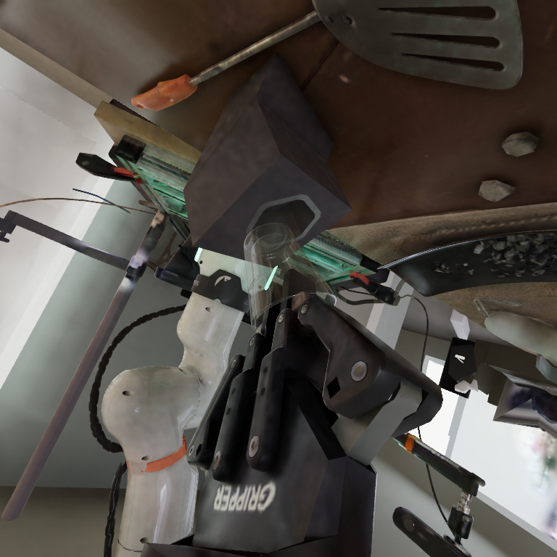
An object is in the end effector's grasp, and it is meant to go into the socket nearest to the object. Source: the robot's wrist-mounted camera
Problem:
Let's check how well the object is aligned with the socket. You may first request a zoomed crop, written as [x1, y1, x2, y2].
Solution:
[180, 160, 360, 340]
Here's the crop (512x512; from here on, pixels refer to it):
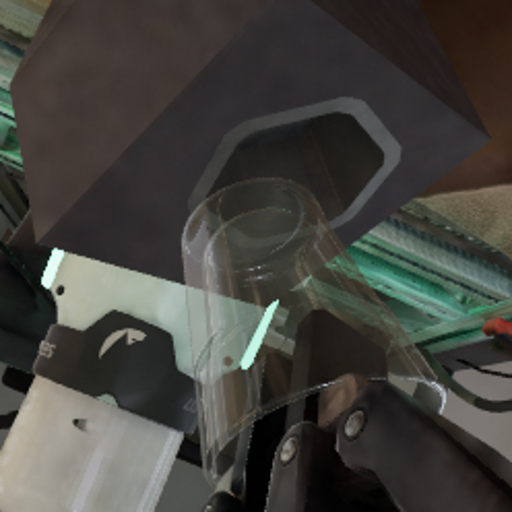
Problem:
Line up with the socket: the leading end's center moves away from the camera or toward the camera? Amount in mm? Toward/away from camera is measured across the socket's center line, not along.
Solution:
6.1 mm toward
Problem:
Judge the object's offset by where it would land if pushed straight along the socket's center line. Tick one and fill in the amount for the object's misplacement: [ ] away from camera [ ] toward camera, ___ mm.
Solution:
Away from camera, 6.1 mm
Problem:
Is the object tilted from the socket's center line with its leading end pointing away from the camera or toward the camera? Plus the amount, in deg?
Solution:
4° away
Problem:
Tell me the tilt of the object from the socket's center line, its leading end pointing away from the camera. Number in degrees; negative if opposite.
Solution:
4
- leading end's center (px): (249, 225)
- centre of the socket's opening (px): (296, 181)
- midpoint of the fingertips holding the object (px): (318, 358)
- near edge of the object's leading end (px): (230, 181)
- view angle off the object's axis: 51°
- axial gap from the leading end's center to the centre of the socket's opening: 3.5 mm
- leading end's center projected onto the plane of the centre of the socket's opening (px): (245, 214)
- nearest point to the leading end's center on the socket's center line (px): (300, 192)
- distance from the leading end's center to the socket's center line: 16.0 mm
